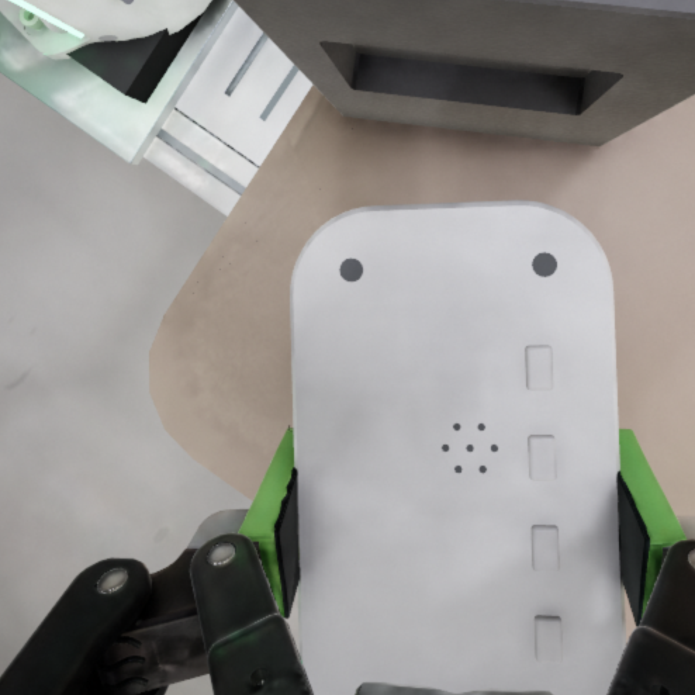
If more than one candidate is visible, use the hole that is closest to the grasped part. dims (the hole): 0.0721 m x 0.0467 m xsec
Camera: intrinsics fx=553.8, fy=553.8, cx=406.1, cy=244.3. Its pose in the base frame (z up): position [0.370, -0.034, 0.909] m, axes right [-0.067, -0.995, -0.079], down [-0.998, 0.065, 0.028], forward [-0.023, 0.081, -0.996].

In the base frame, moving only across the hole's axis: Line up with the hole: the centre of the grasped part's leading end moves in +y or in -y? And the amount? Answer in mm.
-y, 0.6 mm
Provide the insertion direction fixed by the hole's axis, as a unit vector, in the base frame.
[0.98, -0.20, 0.00]
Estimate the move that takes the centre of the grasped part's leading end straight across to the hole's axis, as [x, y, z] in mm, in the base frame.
[-0.1, -0.6, -4.1]
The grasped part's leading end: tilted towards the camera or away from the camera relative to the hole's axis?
away
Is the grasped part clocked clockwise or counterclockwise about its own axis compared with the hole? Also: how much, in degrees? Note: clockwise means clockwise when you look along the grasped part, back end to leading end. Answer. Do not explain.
counterclockwise, 1 degree
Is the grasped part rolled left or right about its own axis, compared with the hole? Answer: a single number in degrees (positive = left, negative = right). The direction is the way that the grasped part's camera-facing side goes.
1
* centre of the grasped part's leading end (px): [446, 209]
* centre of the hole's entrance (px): [465, 83]
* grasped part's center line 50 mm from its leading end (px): [452, 396]
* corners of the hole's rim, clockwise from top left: [316, 40], [626, 73], [579, 115], [351, 89]
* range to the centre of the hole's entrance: 15.9 cm
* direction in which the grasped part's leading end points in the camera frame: [-0.03, -1.00, 0.02]
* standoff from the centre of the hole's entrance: 35.1 mm
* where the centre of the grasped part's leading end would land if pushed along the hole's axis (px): [464, 78]
